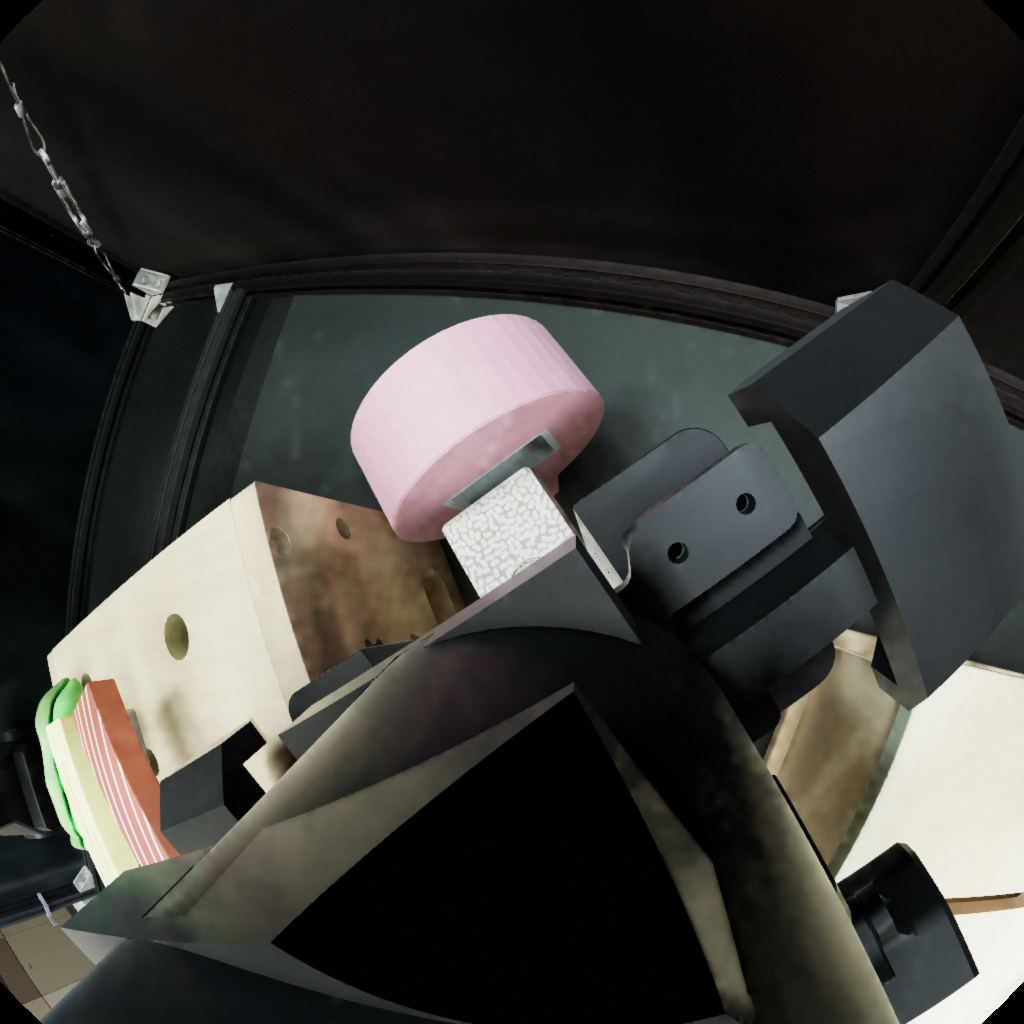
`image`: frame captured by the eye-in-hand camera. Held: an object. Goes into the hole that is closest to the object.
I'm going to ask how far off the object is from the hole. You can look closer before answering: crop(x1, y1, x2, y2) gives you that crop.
crop(370, 400, 600, 630)
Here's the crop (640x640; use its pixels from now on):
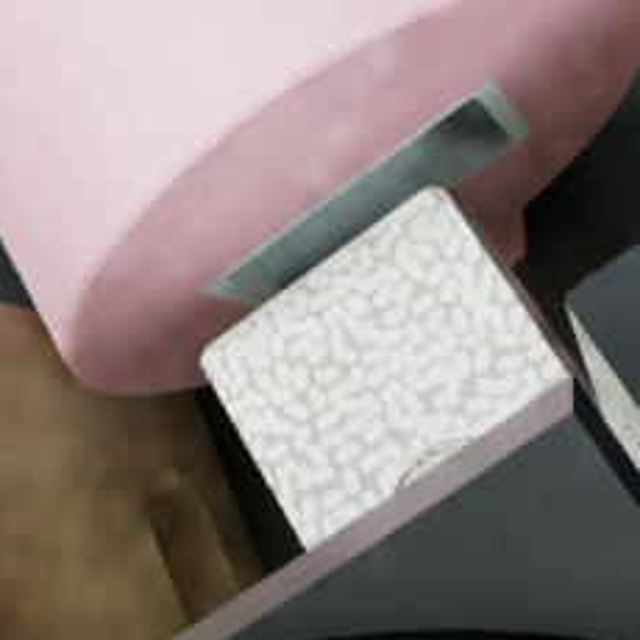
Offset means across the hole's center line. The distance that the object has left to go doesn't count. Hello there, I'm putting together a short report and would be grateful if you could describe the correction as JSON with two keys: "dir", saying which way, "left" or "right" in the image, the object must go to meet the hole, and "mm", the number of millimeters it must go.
{"dir": "right", "mm": 8.7}
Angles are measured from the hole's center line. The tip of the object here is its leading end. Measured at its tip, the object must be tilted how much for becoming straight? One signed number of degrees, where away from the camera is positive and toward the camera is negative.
-5°
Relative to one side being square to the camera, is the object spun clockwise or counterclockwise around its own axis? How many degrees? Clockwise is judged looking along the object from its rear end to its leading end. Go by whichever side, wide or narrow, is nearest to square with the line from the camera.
10° counterclockwise
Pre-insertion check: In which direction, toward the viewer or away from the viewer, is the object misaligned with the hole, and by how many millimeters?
Away from the viewer, 3.6 mm
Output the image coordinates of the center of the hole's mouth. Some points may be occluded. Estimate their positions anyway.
[374, 206]
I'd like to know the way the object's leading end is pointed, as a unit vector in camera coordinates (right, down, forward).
[-0.50, -0.79, 0.35]
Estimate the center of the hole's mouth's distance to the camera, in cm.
16.6 cm
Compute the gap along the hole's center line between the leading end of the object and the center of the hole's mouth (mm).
5.4
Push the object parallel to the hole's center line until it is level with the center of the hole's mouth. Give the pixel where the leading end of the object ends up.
[321, 252]
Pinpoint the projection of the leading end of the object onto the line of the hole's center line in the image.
[397, 241]
